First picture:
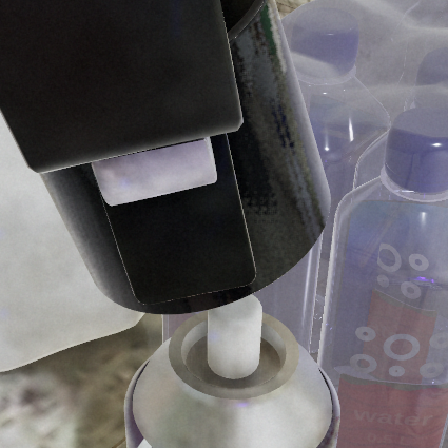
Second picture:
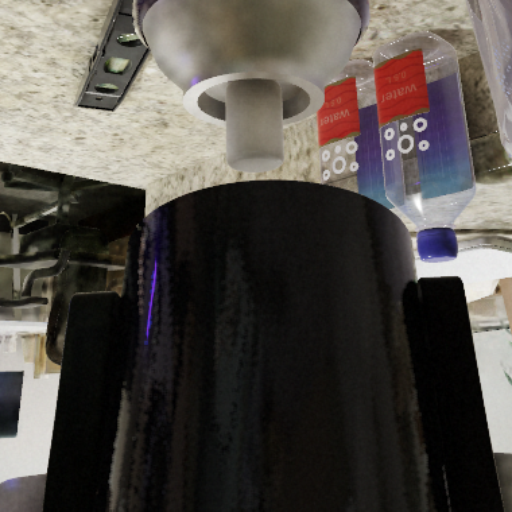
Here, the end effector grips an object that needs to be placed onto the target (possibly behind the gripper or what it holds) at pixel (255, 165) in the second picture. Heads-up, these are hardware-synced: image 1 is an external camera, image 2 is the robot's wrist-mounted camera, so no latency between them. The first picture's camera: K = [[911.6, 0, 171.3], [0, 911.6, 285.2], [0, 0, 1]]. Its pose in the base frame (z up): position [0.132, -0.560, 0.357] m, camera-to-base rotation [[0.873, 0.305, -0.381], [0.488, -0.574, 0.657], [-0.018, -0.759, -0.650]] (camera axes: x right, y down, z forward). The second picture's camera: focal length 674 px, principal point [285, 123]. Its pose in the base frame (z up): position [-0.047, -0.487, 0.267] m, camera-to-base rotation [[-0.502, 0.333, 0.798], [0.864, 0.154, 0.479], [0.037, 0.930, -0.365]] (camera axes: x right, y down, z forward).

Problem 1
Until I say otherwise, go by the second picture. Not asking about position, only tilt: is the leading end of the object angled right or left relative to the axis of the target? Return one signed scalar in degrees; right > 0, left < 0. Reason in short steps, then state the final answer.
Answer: Leading end at [270, 258]
30 mm back along its center line: [272, 431]
If it were straight, that would be at [275, 437]
The difference has a component of 3.5 px left
At about 6.15 px/mm, that's 3.5 / 6.15 = 0.6 mm
Its rear end leans asin(0.6 / 30) = 1° that way, so its leading end points right
So: 1
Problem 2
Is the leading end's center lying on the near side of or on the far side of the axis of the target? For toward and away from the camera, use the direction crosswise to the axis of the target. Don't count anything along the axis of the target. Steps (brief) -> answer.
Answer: The second picture: leading end at [270, 258], target at [255, 165]
The first picture: leading end at [206, 224], target at [235, 304]
Let g be the gap along the axis, d the offset away from the second picture's camera, and s the offset to the right in the second picture
s ≈ 2.6 mm
In the second picture it looks 17.2 mm out along the axis: 0.95 g + 0.31 d = 17.2
In the first picture it looks -6.6 mm across the axis (right is positive): 1.0 d - 0.07 s = -6.6
Solving: g = 20.2 mm, d = -6.4 mm
So: Near side
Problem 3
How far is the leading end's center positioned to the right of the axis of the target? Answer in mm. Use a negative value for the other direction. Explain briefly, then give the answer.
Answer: Leading end at [270, 258], target at [255, 165]
Gap along the axis ≈ 20.2 mm
Pushed straight on, it lands at [267, 155]
Its miss has a component of 12.8 px right
Scale that way ≈ 5.0 px/mm
Offset = 12.8 / 5.0 = 2.6 mm
So: 2.6
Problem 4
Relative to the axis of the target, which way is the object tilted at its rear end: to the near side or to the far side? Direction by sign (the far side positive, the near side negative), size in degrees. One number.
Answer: -18
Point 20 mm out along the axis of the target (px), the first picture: [237, 232]
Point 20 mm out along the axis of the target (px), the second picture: [257, 264]
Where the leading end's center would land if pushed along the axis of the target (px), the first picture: [205, 297]
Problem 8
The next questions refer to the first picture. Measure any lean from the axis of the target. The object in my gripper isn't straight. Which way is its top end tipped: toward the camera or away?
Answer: Toward the camera.
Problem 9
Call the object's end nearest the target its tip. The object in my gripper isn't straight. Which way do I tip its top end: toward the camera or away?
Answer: Away from the camera.
